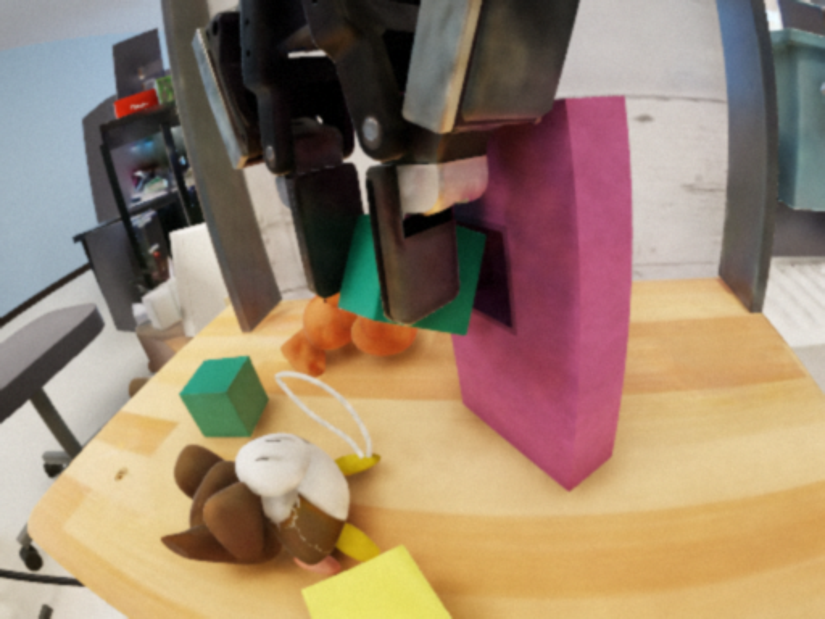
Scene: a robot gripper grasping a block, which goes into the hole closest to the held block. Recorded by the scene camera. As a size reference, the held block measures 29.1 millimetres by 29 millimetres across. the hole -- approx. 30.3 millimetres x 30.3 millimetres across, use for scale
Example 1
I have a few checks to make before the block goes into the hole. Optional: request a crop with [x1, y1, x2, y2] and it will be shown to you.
[290, 160, 550, 420]
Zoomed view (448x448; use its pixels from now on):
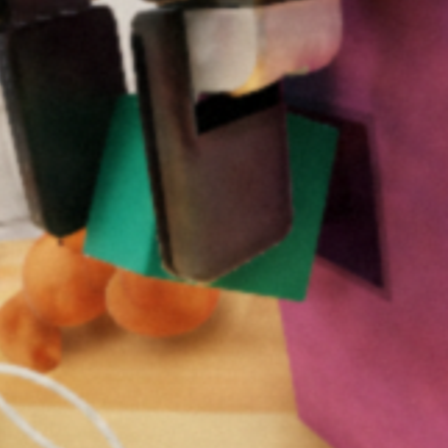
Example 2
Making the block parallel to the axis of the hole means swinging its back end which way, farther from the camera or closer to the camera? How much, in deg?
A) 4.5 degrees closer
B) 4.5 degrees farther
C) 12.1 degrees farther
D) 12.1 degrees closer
C
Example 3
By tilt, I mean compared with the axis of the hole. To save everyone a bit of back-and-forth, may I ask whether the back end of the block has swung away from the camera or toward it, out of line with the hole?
Toward
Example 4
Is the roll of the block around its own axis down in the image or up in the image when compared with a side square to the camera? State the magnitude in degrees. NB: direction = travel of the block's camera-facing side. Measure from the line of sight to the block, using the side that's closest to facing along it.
Up, 4.2 degrees
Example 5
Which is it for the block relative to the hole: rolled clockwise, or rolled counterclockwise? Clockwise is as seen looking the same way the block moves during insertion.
Counterclockwise
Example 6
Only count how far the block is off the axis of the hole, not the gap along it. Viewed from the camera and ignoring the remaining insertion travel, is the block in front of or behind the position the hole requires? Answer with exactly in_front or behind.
behind
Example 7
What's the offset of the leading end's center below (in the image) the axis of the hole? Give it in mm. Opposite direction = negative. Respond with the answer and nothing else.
0
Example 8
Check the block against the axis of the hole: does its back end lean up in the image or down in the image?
Up
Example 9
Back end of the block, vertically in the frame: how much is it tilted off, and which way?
29.7°, up
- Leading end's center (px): [275, 210]
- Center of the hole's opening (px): [321, 189]
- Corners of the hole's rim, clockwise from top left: [263, 99], [366, 124], [383, 290], [287, 239]
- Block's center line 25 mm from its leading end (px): [149, 180]
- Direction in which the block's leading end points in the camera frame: [0.86, 0.16, 0.48]
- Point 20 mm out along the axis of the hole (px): [227, 228]
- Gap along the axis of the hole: 9 mm
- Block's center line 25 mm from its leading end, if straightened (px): [150, 262]
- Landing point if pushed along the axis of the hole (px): [314, 194]
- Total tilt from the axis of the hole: 31.8 degrees
